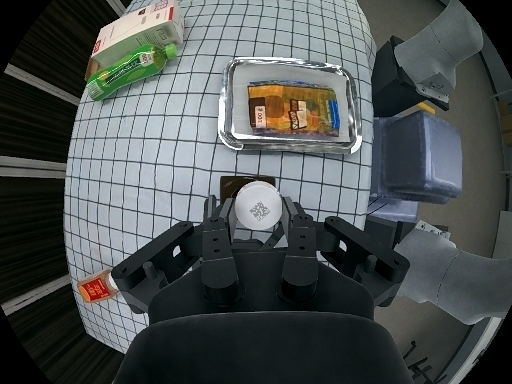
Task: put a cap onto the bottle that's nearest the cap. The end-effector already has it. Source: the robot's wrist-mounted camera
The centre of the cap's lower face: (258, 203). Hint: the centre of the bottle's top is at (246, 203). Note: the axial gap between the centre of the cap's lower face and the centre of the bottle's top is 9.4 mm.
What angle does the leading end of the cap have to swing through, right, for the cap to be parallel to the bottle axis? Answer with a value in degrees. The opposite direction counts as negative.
-1.5
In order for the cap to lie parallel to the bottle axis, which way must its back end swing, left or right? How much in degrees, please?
right, 1.5°
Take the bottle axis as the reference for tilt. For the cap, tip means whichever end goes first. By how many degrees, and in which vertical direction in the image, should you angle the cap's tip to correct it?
13.4° down
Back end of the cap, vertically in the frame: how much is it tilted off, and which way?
13.4°, down
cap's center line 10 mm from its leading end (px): (258, 207)
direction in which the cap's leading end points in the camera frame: [0.01, -0.26, 0.97]
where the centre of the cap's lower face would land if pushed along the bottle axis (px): (258, 202)
